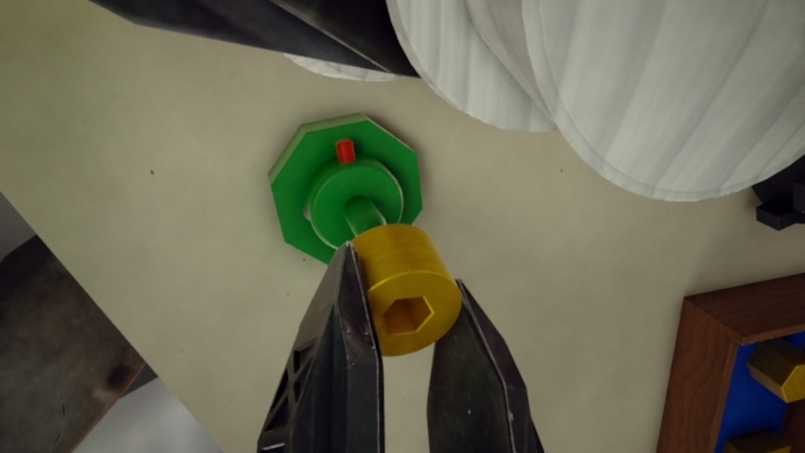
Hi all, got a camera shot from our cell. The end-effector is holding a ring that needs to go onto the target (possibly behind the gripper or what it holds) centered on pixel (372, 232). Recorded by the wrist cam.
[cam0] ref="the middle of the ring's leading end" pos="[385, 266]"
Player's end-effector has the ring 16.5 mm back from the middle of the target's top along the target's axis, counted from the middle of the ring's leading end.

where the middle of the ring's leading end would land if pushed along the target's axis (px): [369, 240]
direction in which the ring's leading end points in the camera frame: [-0.29, -0.59, 0.75]
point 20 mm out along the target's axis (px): [393, 264]
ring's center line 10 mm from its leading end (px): [397, 295]

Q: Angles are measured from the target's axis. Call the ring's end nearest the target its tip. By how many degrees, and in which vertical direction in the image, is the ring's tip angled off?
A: 15.2° up

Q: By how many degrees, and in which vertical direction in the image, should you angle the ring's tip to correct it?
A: 15.2° down
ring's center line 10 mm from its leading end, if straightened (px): [397, 285]

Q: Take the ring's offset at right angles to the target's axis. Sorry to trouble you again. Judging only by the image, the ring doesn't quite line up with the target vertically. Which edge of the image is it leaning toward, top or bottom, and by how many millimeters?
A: Bottom, 2.2 mm

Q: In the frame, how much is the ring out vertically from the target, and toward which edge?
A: 2.2 mm, toward the bottom edge
